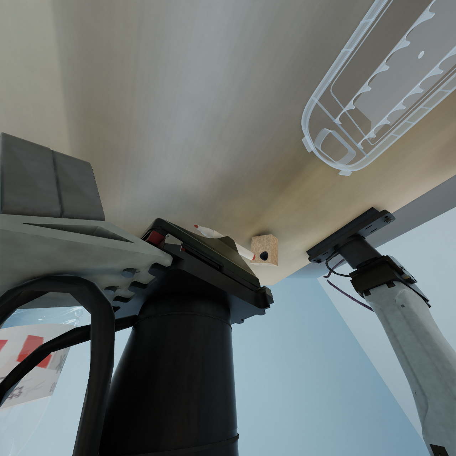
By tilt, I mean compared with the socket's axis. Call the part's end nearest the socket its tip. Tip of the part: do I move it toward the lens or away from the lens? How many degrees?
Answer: Away from the lens, 4°
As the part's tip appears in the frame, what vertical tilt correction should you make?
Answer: Tip tilted up
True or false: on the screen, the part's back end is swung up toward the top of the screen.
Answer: True
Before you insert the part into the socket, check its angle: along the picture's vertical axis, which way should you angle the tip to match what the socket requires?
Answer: Up
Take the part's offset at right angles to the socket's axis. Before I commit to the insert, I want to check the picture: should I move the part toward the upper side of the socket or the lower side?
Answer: Move it toward the upper side in the picture.
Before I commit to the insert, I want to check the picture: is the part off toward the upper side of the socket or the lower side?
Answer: It's off toward the lower side in the picture.
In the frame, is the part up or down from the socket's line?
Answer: It's down from the line in the frame.
